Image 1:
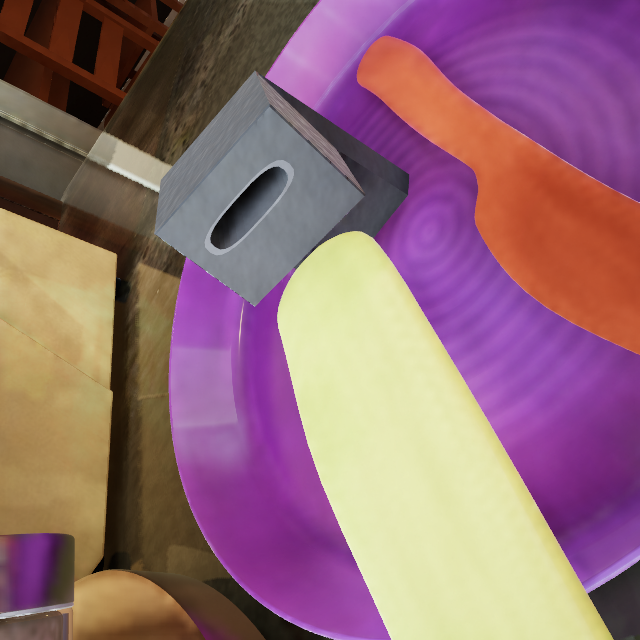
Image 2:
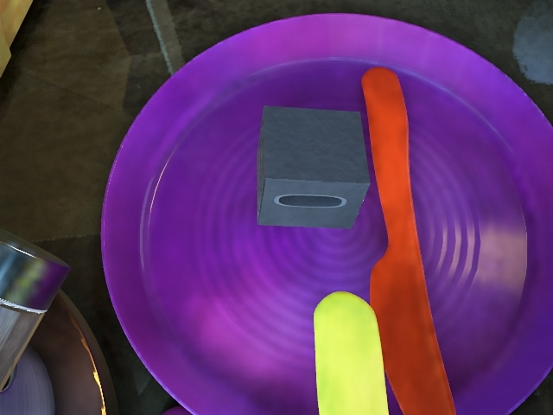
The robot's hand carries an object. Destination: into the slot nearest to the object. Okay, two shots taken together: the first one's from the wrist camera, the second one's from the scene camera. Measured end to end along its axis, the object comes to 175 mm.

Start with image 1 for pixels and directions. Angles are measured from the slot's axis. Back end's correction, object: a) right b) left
b
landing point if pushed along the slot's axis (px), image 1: (285, 189)
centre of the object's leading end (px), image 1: (311, 261)
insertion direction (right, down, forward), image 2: [-0.02, -0.82, 0.57]
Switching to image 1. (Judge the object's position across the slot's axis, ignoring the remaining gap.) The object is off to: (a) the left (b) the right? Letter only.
b
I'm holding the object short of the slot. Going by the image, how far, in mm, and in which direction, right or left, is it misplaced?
8.1 mm, right
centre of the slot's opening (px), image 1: (248, 209)
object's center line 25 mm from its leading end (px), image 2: (351, 373)
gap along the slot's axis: 31.5 mm
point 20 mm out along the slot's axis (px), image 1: (257, 253)
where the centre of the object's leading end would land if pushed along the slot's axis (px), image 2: (332, 207)
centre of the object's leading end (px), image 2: (340, 292)
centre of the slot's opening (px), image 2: (310, 201)
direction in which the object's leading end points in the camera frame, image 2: [-0.07, -0.85, 0.53]
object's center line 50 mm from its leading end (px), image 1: (437, 512)
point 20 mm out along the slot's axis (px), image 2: (314, 253)
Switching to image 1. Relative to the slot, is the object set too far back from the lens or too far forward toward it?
Too far forward toward the lens, 2.0 mm.
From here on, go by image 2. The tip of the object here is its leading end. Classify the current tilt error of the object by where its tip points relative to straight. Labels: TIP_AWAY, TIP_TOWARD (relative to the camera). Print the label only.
TIP_TOWARD
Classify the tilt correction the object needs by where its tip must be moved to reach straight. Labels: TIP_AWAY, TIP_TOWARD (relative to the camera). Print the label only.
TIP_AWAY
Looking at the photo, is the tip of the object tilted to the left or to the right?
To the left.
